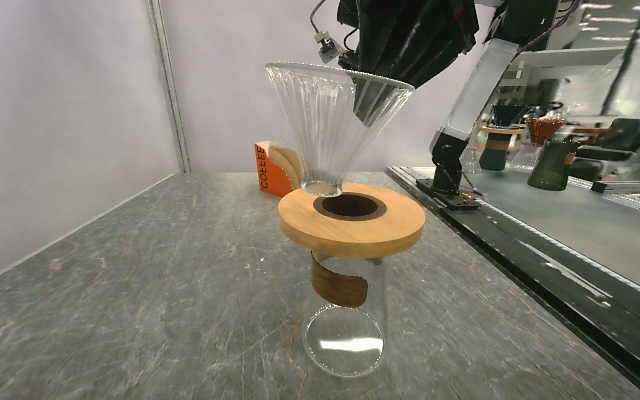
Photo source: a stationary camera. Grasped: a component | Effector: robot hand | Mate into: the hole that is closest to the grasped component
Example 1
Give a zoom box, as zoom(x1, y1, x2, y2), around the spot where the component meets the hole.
zoom(220, 60, 440, 280)
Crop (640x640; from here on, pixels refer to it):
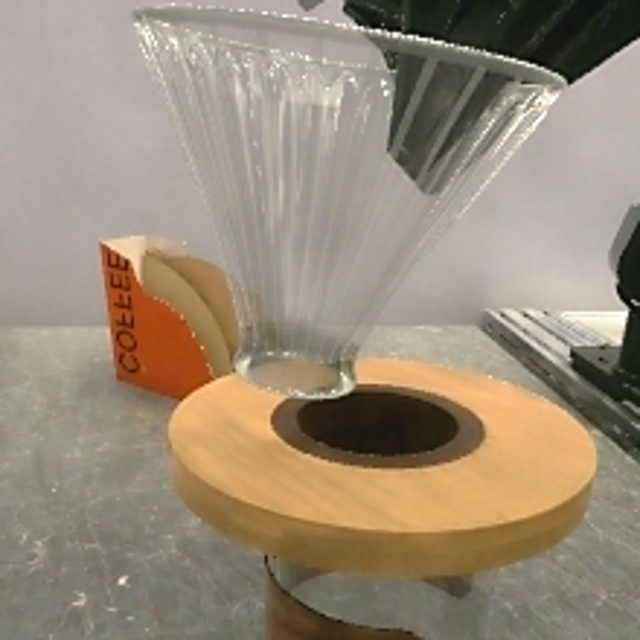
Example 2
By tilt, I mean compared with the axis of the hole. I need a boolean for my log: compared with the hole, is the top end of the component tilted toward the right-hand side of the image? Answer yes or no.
yes
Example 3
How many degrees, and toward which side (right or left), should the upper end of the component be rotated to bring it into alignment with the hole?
7.8° to the left
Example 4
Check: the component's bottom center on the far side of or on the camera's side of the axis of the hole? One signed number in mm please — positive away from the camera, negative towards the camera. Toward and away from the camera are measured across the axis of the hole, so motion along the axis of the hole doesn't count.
-11
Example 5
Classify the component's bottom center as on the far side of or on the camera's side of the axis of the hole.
camera's side
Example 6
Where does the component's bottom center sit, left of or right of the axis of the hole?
left
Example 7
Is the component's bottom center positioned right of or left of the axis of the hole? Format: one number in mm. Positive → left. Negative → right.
23
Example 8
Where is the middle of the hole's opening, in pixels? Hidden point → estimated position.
(376, 419)
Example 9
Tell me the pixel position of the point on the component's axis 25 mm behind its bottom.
(309, 285)
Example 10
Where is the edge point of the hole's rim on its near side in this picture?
(379, 454)
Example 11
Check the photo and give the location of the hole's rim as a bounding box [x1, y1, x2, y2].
[296, 391, 457, 454]
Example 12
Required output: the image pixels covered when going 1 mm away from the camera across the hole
1.3
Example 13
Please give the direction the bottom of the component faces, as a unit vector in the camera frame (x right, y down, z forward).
[-0.15, 0.91, 0.39]
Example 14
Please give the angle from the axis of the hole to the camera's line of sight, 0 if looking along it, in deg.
67.3
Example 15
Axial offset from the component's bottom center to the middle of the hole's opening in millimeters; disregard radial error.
17 mm
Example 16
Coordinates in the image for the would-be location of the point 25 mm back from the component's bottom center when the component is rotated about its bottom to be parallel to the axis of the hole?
(296, 283)
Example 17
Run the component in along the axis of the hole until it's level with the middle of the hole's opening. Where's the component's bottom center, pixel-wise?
(293, 431)
